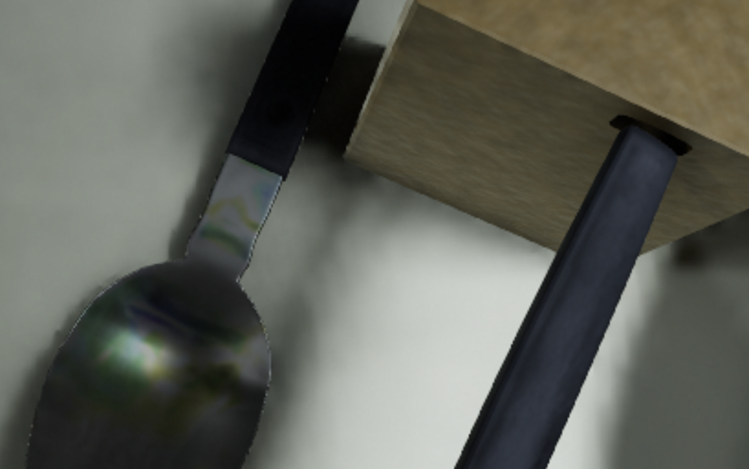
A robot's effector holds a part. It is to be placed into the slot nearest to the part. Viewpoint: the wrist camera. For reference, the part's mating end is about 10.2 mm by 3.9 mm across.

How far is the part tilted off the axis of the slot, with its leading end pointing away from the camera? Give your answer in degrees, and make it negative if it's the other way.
0
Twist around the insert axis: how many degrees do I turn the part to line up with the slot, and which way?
10°, counterclockwise
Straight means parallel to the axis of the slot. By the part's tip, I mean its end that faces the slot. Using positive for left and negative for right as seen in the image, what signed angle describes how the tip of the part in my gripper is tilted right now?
-4°
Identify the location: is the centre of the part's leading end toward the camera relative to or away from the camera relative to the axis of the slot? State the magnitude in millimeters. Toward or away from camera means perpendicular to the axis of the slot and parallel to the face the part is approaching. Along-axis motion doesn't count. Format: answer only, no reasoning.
1 mm toward
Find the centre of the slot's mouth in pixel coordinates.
(651, 135)
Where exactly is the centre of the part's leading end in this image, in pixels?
(653, 137)
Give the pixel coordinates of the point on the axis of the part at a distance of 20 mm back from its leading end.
(594, 265)
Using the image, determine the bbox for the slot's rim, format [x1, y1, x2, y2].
[609, 114, 692, 155]
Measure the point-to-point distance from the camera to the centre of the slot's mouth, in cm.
15.2 cm
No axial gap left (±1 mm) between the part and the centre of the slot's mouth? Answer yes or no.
yes
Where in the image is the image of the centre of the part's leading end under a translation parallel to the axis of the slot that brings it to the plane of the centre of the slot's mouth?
(654, 134)
